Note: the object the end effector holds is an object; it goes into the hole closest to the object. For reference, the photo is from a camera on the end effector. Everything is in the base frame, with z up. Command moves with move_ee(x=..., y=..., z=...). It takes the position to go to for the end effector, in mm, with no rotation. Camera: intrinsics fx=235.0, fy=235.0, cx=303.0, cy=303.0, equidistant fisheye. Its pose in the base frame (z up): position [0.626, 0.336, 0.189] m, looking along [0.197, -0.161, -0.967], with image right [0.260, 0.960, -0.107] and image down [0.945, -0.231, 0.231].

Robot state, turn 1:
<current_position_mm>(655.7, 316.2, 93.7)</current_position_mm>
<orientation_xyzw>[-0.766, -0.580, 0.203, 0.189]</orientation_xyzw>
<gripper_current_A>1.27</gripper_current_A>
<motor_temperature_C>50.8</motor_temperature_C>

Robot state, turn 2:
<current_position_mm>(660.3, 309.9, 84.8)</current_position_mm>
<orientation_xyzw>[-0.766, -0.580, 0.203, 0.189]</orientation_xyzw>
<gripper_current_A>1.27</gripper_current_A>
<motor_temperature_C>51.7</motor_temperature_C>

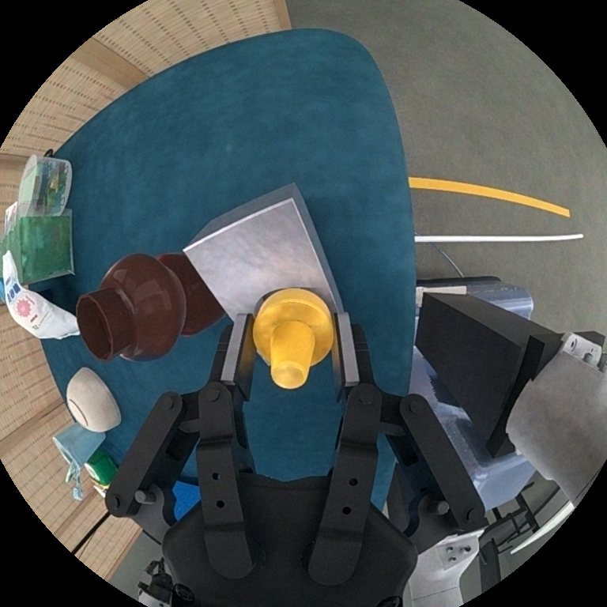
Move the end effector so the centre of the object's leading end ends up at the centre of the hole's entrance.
move_ee(x=659.0, y=305.1, z=76.6)

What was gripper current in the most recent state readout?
1.27 A

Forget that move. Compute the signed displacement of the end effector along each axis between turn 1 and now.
(4.6, -6.3, -8.9)
